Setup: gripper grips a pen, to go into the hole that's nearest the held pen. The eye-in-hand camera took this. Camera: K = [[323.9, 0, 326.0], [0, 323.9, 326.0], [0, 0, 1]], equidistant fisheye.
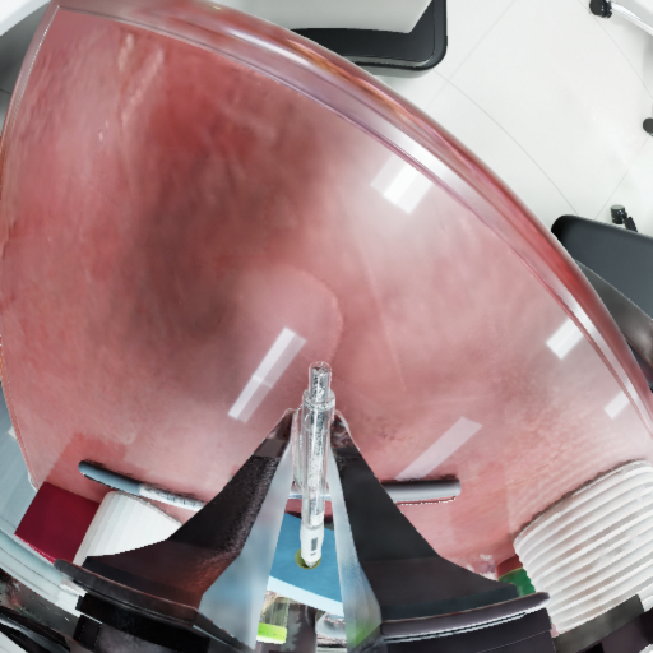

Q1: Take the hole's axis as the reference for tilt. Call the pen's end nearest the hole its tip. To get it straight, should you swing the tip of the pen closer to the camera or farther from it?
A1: farther

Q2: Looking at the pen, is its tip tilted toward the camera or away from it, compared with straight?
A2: toward

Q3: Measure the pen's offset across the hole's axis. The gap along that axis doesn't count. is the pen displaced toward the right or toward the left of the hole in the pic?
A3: toward the right

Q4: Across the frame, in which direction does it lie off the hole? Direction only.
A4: right

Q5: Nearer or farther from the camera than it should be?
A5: nearer

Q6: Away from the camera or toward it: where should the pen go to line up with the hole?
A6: Away from it
